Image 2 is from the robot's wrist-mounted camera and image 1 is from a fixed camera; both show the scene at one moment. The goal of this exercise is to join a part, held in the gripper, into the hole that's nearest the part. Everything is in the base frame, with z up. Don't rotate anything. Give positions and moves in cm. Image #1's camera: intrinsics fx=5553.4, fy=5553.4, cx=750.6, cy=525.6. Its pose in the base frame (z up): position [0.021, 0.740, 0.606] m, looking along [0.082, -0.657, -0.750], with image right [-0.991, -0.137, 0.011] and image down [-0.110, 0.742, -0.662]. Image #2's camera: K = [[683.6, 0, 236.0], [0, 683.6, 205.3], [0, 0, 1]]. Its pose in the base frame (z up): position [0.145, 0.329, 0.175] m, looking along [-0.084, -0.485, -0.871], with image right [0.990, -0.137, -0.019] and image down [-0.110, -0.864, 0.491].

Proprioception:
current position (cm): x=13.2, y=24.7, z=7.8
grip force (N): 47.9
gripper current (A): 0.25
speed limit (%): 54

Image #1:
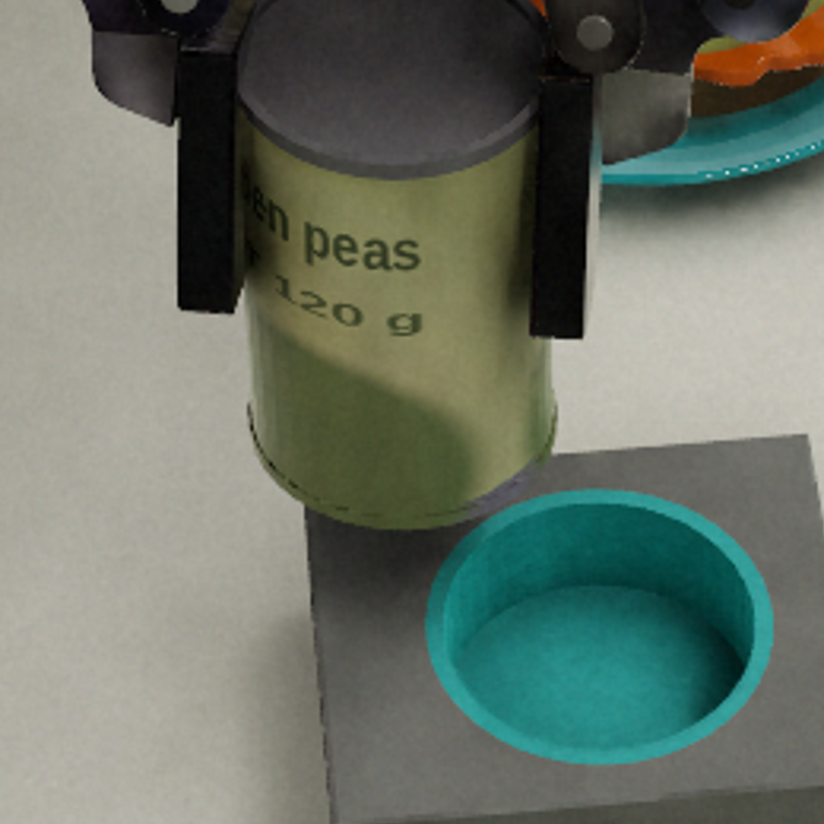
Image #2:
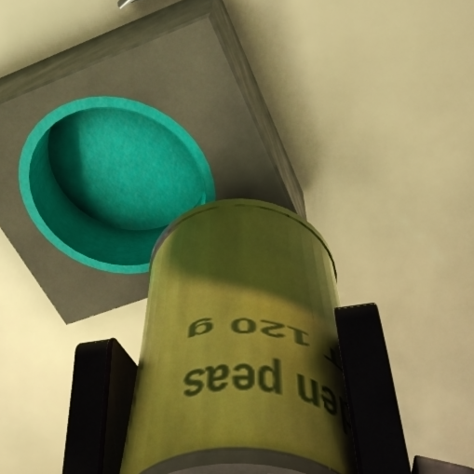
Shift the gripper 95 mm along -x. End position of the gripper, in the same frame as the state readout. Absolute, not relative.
x=3.7, y=24.7, z=7.8

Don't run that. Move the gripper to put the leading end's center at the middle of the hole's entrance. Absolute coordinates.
x=10.3, y=26.2, z=5.8

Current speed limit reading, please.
54%
